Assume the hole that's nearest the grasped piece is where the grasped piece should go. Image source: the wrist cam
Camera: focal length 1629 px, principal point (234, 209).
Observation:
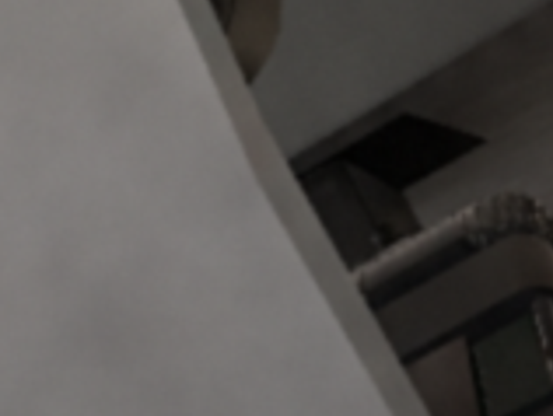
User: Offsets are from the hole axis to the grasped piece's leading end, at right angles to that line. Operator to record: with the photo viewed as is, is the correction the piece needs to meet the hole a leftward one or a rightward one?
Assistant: Rightward
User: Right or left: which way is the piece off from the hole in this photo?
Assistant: It's off to the left.
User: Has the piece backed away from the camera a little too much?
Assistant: Yes
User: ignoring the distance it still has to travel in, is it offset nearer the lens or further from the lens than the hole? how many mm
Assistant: further from the lens, 2.6 mm
